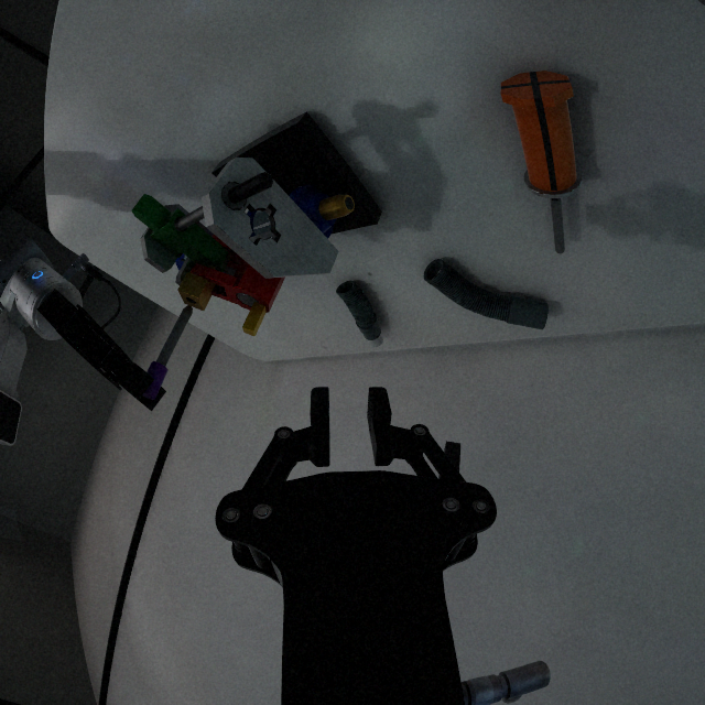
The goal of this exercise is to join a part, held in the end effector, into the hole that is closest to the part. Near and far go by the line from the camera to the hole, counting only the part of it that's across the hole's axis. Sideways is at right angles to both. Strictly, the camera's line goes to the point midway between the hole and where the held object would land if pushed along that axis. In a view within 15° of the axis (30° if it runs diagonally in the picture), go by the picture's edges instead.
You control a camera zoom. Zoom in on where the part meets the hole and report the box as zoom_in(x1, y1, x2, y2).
zoom_in(120, 250, 240, 370)
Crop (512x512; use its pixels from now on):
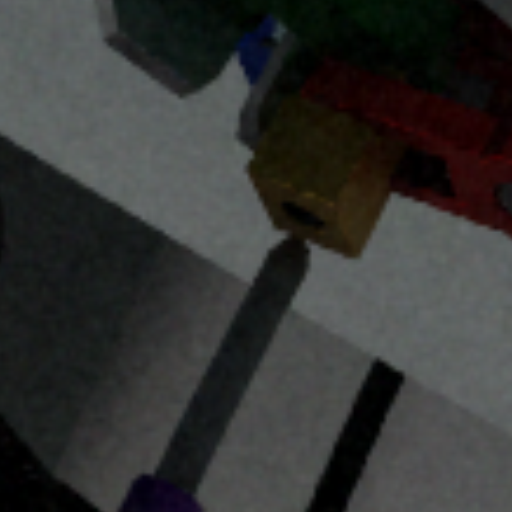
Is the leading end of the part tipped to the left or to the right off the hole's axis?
Right
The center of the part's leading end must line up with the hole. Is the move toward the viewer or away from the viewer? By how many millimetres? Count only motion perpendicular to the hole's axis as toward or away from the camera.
Hard to tell from this view: probably between 12.0 mm toward and 0.0 mm. I'd look again from closer, or from another side.
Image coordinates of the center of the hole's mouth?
(302, 216)
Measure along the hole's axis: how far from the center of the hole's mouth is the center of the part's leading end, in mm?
1.9 mm
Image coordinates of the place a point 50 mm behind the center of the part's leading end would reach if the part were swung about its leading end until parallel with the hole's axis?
(178, 494)
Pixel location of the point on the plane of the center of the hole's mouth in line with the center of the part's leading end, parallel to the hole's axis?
(302, 234)
